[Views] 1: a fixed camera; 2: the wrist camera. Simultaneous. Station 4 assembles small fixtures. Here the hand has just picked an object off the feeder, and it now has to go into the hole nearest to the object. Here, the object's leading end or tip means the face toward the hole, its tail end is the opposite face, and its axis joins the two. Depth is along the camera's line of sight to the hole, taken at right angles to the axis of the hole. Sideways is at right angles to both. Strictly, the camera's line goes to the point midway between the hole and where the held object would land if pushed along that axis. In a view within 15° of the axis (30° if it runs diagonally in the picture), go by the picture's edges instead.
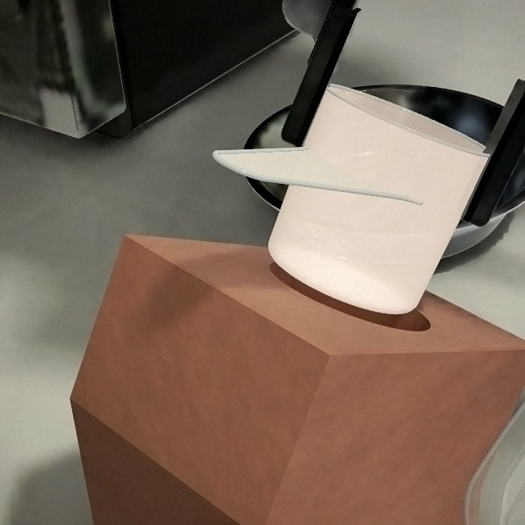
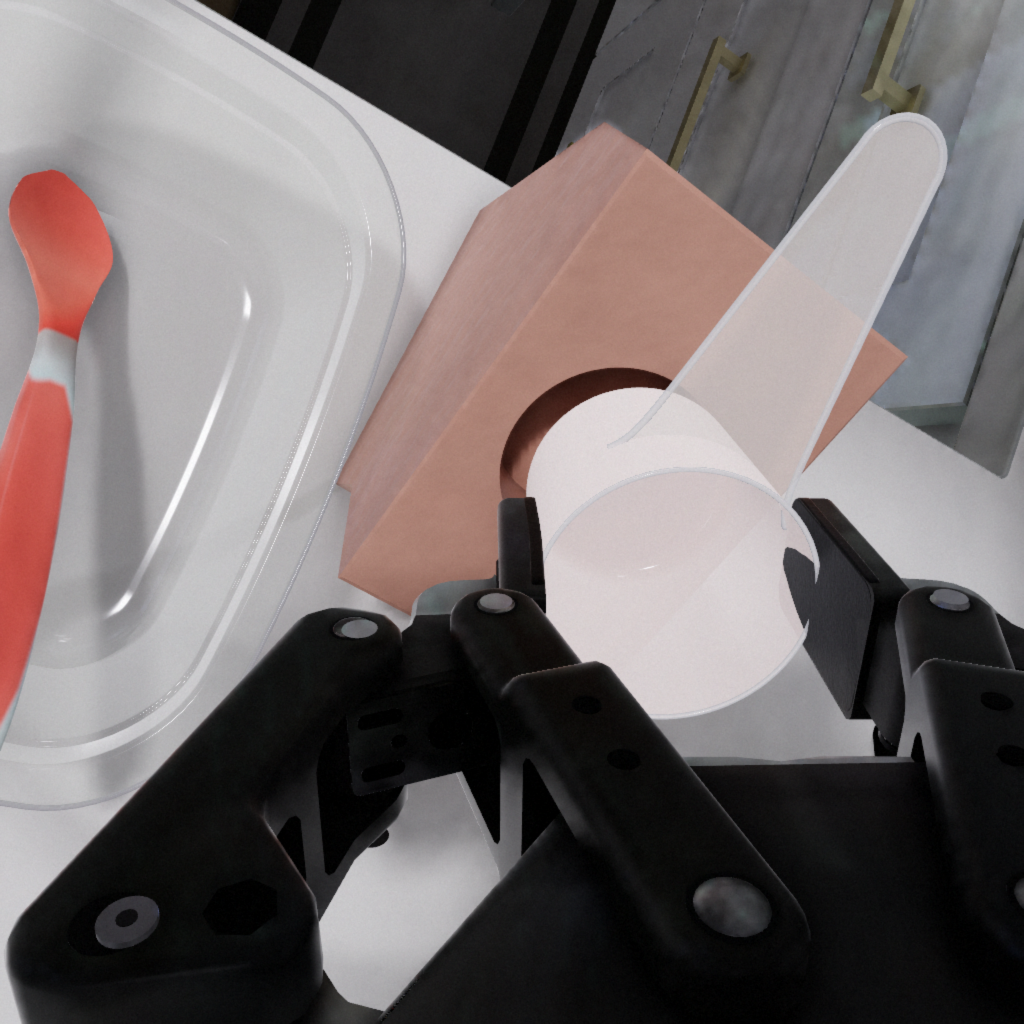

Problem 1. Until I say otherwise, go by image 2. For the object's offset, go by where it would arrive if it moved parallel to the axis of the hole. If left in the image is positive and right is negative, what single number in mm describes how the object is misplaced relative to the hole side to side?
-3.0 mm
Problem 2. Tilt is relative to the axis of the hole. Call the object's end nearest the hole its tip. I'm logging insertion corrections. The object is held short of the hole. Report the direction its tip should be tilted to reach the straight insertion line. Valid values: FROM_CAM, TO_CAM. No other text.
TO_CAM
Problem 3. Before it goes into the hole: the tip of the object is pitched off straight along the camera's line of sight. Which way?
Away from the lens
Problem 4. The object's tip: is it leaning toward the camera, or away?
away
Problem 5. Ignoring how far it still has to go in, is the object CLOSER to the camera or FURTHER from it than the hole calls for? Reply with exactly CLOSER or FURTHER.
FURTHER
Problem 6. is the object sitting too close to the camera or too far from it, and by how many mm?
too far from the camera, 3.0 mm
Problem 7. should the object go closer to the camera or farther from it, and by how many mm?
closer to the camera, 3.0 mm
